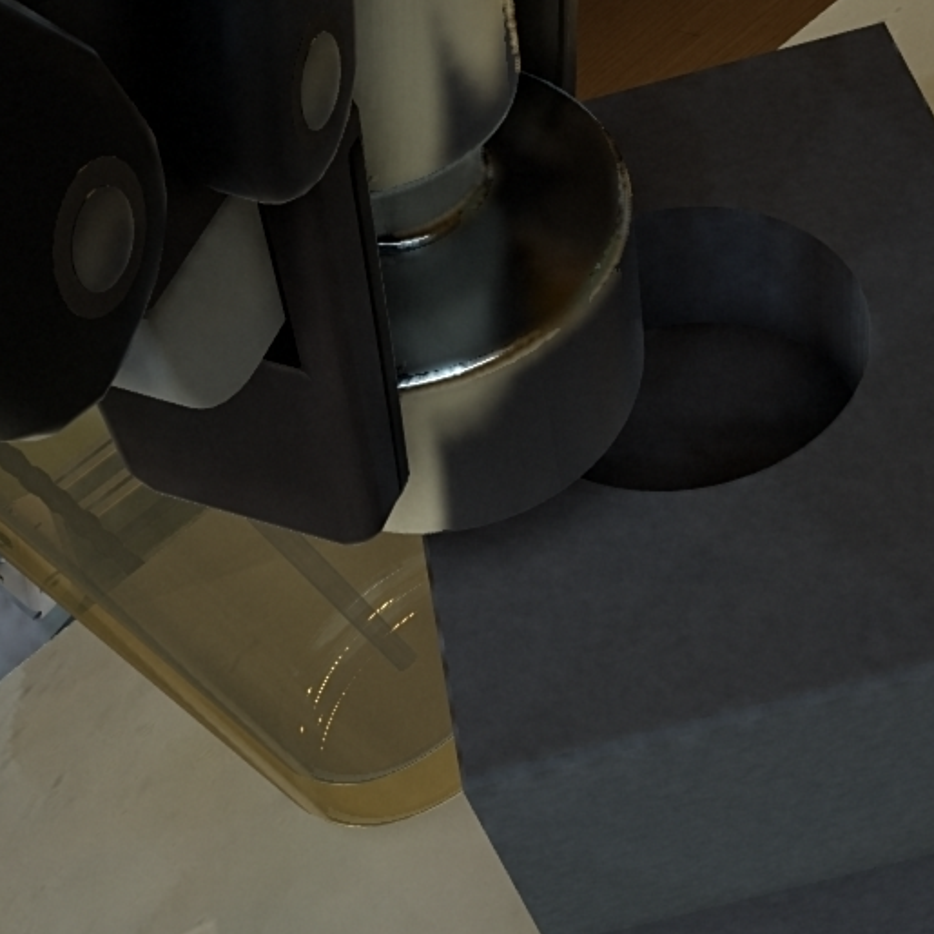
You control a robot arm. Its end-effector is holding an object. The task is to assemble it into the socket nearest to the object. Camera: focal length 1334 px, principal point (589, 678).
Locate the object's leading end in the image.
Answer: (444, 373)
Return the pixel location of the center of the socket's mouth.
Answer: (676, 339)
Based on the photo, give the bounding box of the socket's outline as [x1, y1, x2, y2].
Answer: [491, 206, 871, 491]
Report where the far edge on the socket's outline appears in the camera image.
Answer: (639, 214)
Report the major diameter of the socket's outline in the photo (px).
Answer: 383 px
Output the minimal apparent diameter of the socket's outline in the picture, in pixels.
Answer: 280 px
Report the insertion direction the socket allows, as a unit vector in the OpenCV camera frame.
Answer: [0.15, 0.50, 0.85]
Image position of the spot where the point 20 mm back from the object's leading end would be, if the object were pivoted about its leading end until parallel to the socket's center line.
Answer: (381, 192)
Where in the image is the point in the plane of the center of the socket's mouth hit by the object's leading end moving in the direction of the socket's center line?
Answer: (465, 431)
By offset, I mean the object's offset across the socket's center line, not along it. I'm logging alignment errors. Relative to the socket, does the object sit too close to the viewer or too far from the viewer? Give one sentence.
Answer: It sits too close to the viewer.
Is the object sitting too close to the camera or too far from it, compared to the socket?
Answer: Too close
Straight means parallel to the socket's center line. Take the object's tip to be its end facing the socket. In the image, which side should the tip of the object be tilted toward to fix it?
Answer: Right
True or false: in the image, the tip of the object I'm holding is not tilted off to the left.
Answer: False
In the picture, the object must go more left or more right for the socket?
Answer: More right
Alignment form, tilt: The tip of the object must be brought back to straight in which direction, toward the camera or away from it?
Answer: The tip must be brought back 3° toward the camera.
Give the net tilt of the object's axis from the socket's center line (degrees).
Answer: 4°
